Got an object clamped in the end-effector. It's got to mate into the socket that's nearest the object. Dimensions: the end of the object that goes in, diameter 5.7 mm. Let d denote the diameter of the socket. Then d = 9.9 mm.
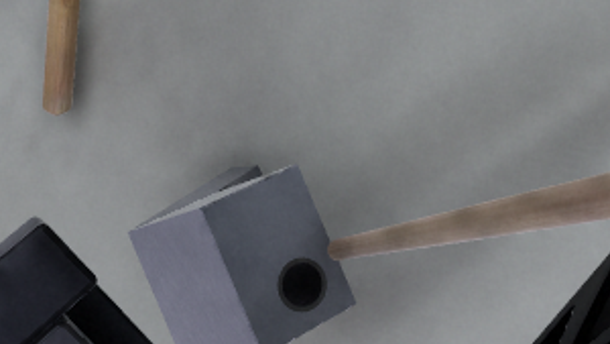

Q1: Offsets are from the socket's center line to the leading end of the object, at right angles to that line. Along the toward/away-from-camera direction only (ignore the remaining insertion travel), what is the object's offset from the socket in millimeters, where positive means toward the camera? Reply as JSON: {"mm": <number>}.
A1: {"mm": -7}
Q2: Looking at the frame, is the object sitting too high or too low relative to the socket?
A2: Too high
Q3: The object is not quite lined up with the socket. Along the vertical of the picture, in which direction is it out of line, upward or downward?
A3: Upward
